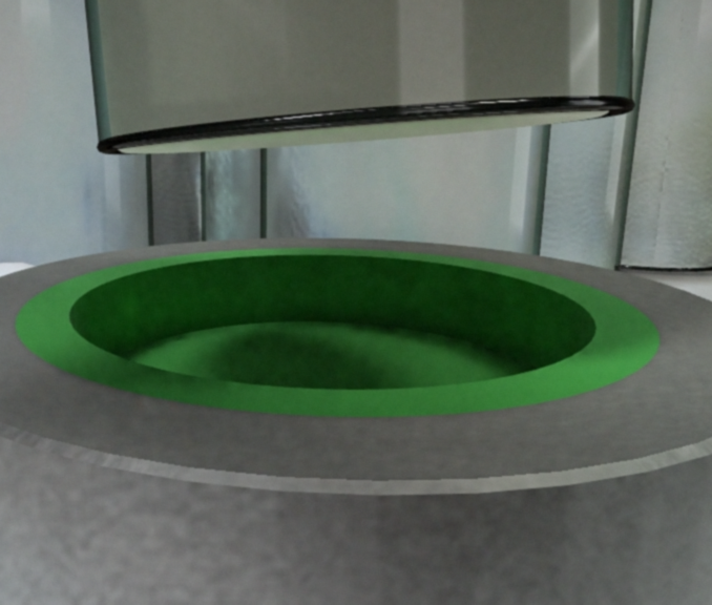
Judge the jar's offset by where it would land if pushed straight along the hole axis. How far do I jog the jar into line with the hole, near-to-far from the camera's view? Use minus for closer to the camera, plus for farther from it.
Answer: -3.3 mm

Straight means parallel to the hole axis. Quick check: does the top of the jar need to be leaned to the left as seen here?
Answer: No.

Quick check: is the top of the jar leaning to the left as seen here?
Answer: Yes.

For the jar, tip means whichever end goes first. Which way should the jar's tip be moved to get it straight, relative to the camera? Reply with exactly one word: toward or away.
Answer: away

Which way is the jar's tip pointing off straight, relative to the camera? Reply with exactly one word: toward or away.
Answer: toward

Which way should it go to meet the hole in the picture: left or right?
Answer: Left

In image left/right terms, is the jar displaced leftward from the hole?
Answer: No

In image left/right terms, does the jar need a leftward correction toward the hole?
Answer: Yes
